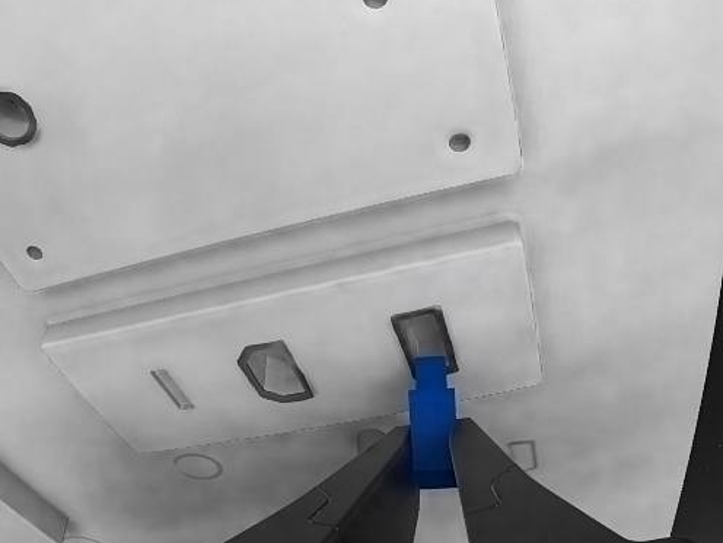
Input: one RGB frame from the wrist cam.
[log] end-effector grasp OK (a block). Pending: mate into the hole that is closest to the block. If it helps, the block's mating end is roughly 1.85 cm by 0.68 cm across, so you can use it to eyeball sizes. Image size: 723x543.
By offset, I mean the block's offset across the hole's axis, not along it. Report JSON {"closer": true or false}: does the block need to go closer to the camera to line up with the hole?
{"closer": true}
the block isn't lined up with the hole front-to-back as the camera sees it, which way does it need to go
forward, toward the camera
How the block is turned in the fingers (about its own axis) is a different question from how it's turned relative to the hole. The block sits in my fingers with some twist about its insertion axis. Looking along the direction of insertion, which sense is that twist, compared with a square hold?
Clockwise
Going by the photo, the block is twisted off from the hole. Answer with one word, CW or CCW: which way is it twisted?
CW
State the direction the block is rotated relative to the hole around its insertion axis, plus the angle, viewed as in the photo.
clockwise, 9.9°
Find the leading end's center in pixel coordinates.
[431, 379]
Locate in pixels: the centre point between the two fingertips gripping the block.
[440, 433]
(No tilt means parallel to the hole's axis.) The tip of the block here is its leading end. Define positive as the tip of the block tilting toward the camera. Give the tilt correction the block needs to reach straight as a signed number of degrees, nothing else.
-3.6
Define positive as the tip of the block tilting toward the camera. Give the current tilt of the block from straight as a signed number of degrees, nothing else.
3.6
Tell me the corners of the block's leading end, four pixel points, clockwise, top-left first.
[414, 357], [445, 355], [446, 399], [418, 400]
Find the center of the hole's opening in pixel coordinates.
[426, 345]
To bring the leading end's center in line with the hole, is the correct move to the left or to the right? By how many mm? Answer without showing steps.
Left, 0.2 mm
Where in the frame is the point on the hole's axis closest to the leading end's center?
[427, 353]
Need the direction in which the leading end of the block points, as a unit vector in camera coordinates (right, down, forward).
[-0.03, -0.72, 0.70]
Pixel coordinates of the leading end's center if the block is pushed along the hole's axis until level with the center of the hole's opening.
[430, 371]
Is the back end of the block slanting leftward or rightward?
It slants leftward.
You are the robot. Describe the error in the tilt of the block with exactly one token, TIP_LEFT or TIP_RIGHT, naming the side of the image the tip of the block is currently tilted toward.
TIP_RIGHT
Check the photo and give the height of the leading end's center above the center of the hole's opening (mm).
2.4 mm
